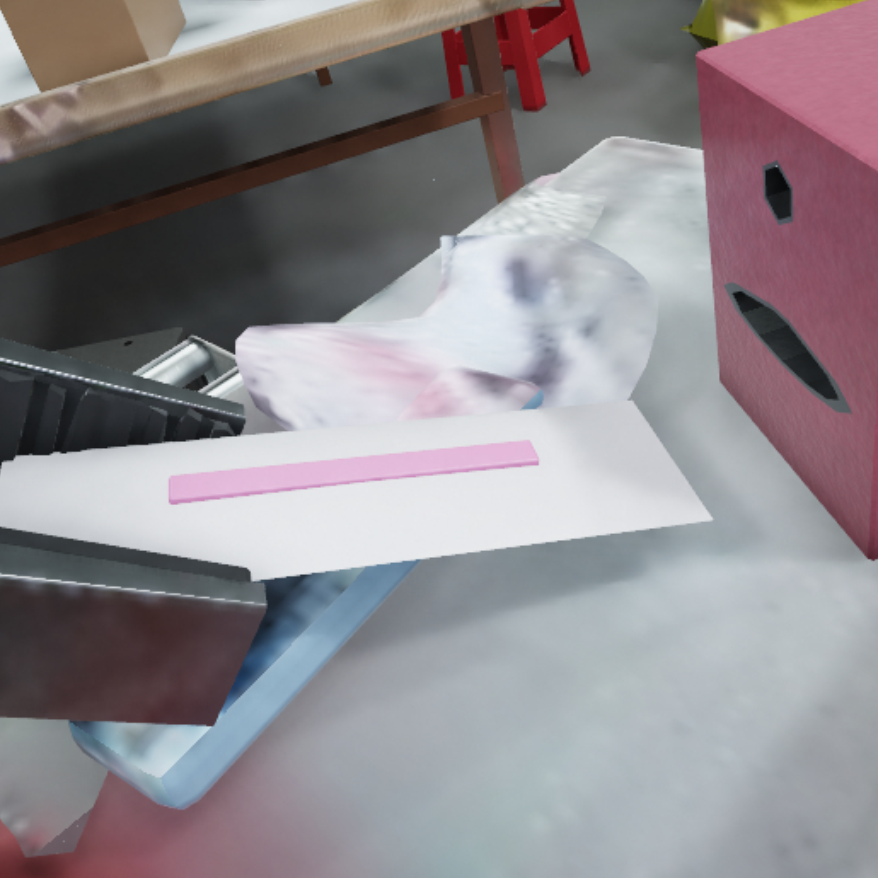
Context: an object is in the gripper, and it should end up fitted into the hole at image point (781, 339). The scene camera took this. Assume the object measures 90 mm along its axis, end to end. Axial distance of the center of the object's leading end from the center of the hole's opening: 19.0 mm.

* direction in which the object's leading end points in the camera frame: [0.95, -0.10, 0.28]
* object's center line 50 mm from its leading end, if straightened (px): (342, 572)
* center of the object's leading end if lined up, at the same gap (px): (657, 382)
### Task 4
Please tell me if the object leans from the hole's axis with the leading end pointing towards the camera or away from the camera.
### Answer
away
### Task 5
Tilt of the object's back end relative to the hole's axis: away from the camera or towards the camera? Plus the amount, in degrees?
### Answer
towards, 10°
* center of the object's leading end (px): (669, 455)
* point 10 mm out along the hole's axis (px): (716, 361)
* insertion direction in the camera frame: [0.94, -0.33, 0.12]
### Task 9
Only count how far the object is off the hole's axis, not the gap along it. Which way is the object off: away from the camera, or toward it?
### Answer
away
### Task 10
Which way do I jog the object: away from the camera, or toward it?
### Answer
toward
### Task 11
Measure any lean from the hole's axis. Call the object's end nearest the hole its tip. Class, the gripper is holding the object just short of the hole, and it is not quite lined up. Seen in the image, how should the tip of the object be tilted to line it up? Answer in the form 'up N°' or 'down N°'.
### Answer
up 13°
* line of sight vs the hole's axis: 68°
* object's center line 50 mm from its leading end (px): (324, 493)
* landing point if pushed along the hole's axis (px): (787, 413)
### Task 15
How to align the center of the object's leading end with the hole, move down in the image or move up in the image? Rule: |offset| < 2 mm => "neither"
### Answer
up
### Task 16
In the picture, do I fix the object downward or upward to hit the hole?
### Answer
Fix it upward in the picture.
